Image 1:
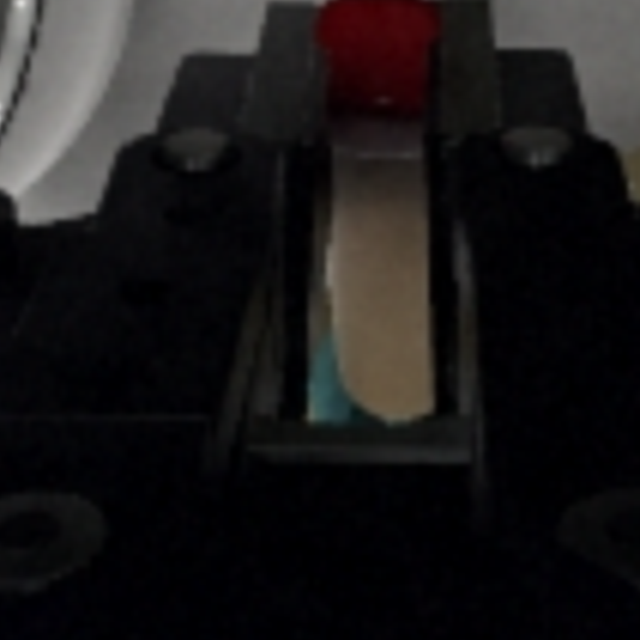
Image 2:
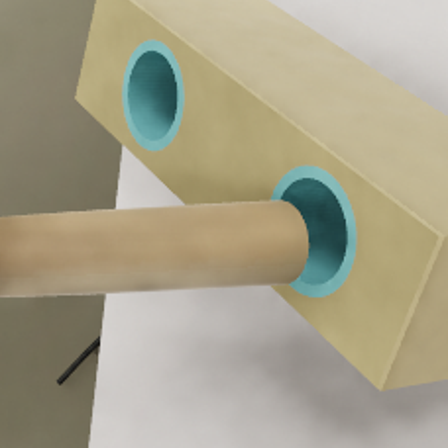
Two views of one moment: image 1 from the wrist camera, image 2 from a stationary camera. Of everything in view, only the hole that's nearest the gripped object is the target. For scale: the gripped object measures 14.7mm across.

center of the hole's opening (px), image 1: [406, 384]
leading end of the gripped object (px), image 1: [399, 354]
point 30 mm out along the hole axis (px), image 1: [392, 292]
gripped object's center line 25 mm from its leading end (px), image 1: [394, 282]
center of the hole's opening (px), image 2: [309, 231]
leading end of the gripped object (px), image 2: [280, 242]
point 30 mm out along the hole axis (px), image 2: [163, 246]
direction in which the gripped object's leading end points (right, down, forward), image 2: [0.92, -0.04, 0.40]
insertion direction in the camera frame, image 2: [0.92, -0.08, 0.39]
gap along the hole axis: 5.6 mm
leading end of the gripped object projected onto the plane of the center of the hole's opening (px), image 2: [306, 239]
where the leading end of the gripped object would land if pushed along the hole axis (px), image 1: [401, 370]

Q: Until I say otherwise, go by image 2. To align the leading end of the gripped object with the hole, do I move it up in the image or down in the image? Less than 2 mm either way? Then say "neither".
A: neither

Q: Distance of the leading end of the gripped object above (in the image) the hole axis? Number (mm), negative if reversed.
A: -1.4

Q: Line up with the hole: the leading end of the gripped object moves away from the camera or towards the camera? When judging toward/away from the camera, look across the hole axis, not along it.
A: towards

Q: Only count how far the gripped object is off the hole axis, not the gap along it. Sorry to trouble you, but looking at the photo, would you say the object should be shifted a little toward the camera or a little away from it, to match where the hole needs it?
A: toward

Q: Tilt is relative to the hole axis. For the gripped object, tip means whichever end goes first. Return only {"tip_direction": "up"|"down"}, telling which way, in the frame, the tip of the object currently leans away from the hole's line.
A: {"tip_direction": "down"}

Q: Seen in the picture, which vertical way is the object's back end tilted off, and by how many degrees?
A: Up, 3°

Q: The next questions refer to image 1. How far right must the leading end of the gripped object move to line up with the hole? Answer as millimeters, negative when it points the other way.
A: 0.3

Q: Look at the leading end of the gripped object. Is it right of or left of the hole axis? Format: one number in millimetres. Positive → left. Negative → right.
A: 0.3
